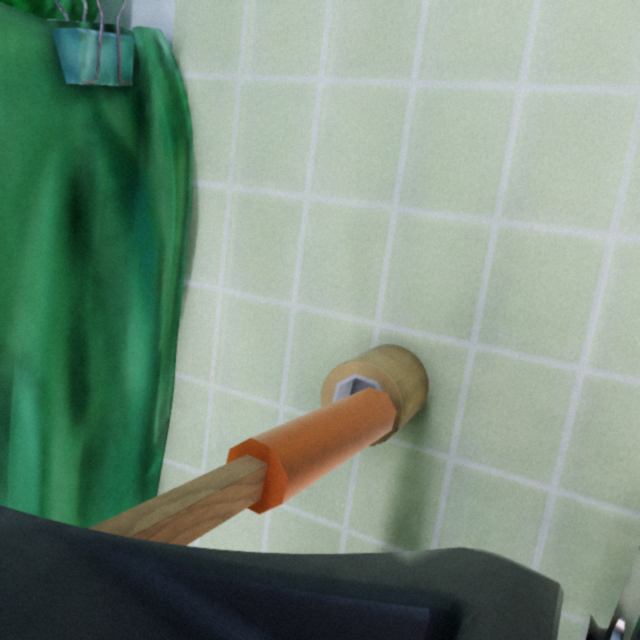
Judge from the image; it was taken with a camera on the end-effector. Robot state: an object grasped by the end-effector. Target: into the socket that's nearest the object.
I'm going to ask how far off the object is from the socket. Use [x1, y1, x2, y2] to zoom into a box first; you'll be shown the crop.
[270, 290, 490, 510]
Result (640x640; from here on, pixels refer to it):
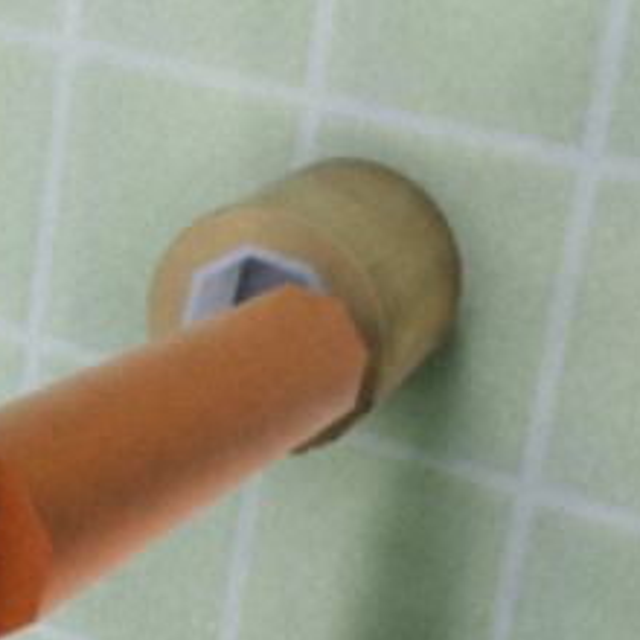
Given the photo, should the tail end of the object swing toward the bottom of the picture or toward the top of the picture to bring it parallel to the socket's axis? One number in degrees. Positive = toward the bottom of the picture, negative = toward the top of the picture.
+5
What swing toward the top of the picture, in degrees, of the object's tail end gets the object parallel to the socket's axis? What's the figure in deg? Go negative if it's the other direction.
-5
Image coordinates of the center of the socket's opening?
(260, 332)
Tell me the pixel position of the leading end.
(298, 356)
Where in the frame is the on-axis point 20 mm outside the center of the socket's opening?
(194, 379)
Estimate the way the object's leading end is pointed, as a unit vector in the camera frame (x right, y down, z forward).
[0.44, -0.05, 0.90]
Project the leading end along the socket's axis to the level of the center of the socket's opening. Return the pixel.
(326, 334)
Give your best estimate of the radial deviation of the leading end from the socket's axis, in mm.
9 mm
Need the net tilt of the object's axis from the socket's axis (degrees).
5 degrees
